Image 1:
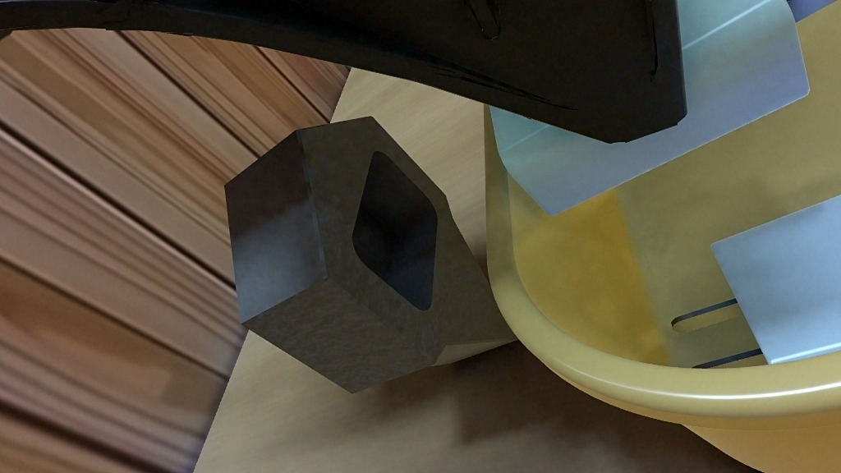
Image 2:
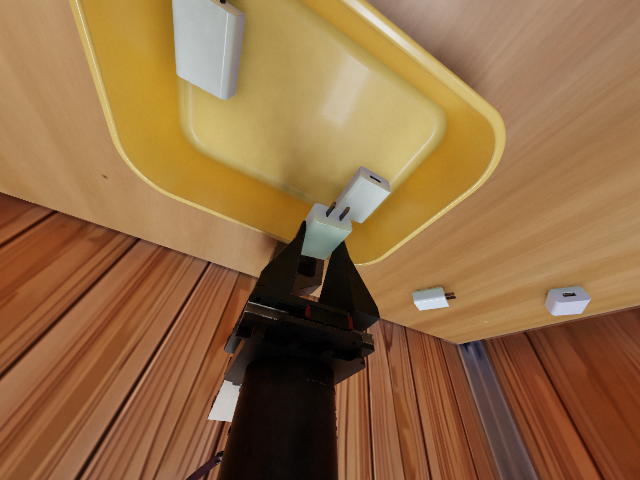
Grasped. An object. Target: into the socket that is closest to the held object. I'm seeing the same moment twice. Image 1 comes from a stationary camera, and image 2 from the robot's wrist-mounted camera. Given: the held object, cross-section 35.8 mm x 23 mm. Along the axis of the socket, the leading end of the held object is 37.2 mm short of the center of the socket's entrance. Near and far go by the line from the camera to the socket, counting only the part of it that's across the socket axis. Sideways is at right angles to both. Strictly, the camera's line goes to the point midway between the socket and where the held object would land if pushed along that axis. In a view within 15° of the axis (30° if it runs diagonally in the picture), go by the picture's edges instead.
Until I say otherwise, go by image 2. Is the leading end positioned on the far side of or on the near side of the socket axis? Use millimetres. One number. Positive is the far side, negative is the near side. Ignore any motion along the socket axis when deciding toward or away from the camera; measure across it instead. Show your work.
Image 2: leading end at (310, 247), socket at (299, 262)
Image 1: leading end at (516, 138), socket at (401, 226)
Let g be the gap along the axis, d the offset away from image 2's camera, and s the offset to the right in image 2
s ≈ -0.1 mm
In image 2 it looks 18.5 mm out along the axis: 0.6 g + 0.8 d = 18.5
In image 1 it looks 31.9 mm out along the axis: 0.87 g + 0.11 d - 0.48 s = 31.9
Solving: g = 37.2 mm, d = -4.8 mm
So: -4.8

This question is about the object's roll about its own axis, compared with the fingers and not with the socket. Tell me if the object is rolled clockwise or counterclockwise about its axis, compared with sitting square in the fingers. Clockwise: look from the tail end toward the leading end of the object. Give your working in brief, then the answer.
Across its leading end, its midline runs from (293, 243) to (326, 251)
Square in the fingers, that would run from (294, 241) to (326, 253)
So it's rolled about 8° counterclockwise
So: counterclockwise

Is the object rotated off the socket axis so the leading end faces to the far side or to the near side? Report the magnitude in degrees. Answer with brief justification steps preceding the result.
Leading end at (310, 247)
50 mm back along its center line: (334, 215)
If it were straight, that would be at (334, 215)
The difference has a component of 0.2 px to the near side
At about 0.71 px/mm, that's 0.2 / 0.71 = 0.3 mm
Its tail end leans asin(0.3 / 50) = 0° that way
So: 0 degrees

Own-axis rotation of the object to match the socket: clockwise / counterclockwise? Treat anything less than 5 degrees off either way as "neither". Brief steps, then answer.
Across its leading end, its midline runs from (293, 243) to (326, 251)
Matched to the socket, that would run from (294, 240) to (326, 253)
So it's rolled about 10° counterclockwise
So: clockwise
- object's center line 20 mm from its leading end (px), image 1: (602, 88)
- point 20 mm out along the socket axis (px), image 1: (464, 191)
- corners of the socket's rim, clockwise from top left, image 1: (375, 143), (438, 208), (430, 319), (348, 251)
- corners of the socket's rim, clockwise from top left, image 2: (285, 246), (317, 258), (314, 278), (279, 266)
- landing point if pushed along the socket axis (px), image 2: (297, 264)
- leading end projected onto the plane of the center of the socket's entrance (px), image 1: (390, 210)
